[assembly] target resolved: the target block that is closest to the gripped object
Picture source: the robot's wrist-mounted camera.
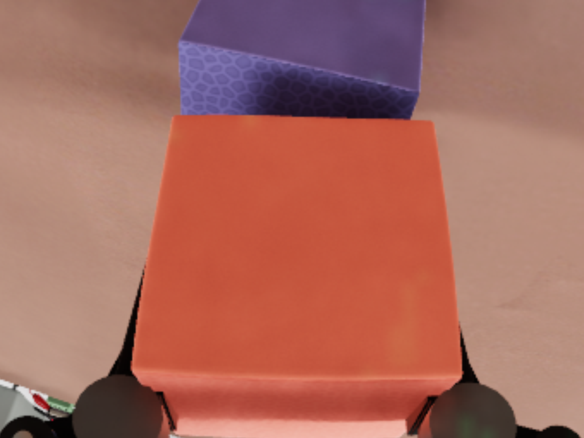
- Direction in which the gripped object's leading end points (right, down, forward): [0.00, -0.82, 0.57]
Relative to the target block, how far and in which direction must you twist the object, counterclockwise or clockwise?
Twist it 3° clockwise.
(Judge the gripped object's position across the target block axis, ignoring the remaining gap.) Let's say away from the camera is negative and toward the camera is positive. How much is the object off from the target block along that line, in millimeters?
-2.2 mm
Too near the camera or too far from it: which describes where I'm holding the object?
Too far from it.
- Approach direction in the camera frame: [0.19, -0.73, 0.66]
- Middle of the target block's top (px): (284, 150)
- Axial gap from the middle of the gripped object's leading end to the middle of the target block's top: 9.7 mm
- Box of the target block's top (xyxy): [176, 39, 421, 238]
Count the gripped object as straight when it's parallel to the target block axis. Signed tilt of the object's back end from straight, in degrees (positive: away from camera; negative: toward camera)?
+5°
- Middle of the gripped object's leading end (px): (296, 187)
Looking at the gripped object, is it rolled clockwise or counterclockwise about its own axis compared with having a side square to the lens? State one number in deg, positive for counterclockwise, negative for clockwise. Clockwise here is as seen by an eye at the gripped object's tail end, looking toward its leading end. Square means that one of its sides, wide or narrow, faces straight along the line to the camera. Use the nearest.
-2
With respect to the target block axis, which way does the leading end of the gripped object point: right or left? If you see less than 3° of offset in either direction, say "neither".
Left
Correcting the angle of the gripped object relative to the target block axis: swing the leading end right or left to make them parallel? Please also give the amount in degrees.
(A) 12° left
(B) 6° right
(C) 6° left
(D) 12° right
D
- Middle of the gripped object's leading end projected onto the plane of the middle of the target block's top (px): (303, 161)
